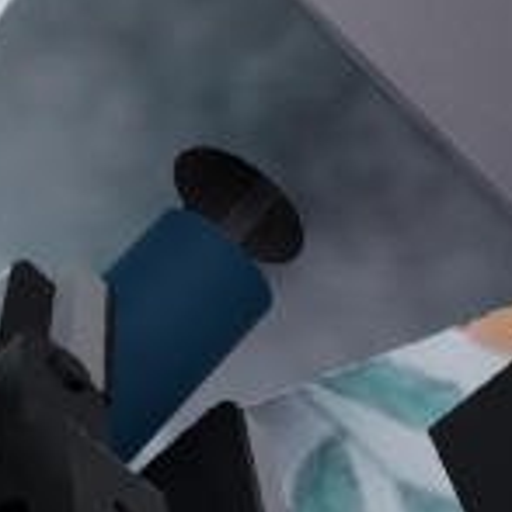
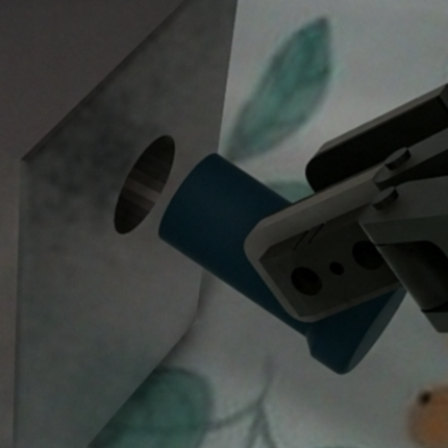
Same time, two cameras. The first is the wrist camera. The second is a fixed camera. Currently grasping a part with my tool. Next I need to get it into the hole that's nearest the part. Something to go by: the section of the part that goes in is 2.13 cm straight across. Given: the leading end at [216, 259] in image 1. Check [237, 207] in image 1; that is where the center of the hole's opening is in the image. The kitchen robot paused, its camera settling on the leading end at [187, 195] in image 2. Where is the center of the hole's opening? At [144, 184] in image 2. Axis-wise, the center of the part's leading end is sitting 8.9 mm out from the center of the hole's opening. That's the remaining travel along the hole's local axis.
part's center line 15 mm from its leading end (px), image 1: [148, 332]
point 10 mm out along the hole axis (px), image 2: [185, 205]
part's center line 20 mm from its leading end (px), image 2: [265, 247]
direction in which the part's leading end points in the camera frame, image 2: [-0.81, -0.55, 0.20]
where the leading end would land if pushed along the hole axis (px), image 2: [152, 176]
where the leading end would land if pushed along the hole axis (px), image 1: [250, 219]
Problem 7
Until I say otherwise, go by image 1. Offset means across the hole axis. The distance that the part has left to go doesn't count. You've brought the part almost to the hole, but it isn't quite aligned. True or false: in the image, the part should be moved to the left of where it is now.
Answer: True
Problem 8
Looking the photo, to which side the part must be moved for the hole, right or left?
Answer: Left
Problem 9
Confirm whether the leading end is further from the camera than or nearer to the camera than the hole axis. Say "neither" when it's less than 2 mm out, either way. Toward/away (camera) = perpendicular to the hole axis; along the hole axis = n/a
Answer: neither
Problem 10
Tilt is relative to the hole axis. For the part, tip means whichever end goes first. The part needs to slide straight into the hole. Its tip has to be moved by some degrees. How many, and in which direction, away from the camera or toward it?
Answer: 8 degrees, away from the camera.
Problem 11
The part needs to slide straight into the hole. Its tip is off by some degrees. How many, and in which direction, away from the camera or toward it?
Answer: 8 degrees, toward the camera.
